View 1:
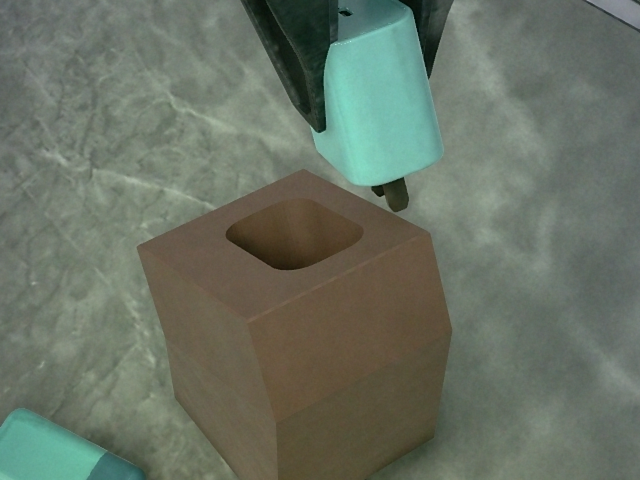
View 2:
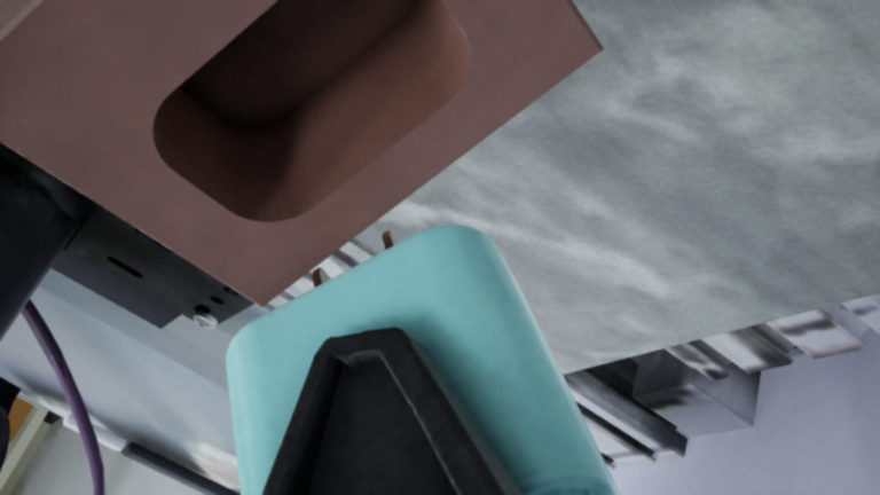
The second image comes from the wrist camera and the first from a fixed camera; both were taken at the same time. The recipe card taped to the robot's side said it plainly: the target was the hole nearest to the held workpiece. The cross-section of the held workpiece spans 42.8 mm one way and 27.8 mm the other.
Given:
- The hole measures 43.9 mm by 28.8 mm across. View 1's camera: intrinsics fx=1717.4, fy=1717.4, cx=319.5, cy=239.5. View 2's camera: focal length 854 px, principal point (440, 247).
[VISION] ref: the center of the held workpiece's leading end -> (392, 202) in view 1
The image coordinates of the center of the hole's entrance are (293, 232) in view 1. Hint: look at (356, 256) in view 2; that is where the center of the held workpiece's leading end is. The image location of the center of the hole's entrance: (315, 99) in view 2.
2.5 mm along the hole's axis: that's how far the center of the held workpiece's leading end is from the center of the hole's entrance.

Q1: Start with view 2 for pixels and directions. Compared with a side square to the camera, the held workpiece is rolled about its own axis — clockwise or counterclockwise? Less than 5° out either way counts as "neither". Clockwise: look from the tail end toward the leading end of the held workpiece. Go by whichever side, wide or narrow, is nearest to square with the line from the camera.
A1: Counterclockwise

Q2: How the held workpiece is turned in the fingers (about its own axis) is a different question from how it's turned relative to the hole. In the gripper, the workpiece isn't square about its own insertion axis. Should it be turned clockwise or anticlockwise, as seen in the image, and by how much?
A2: anticlockwise, 11°

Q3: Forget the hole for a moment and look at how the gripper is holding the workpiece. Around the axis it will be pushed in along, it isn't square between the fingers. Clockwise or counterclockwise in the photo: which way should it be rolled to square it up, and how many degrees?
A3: counterclockwise, 11 degrees

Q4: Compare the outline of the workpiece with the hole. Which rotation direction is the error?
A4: Clockwise

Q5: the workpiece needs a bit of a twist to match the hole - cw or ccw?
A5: ccw

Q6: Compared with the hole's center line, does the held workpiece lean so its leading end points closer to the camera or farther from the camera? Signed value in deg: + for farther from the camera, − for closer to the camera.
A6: 0

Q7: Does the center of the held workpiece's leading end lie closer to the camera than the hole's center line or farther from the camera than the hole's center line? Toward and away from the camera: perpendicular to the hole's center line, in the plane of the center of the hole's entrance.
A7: Farther

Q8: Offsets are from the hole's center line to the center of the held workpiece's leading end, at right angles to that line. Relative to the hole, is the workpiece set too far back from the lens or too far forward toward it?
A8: Too far back from the lens, 29.1 mm.
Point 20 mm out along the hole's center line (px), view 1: (276, 170)
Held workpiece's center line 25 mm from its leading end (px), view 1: (372, 122)
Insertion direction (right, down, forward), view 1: [0.23, 0.87, 0.44]
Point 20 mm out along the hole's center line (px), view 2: (342, 186)
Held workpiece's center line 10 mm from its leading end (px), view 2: (369, 299)
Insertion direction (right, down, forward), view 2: [-0.27, -0.66, 0.70]
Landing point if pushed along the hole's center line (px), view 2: (353, 246)
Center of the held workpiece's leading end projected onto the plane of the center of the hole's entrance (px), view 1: (393, 210)
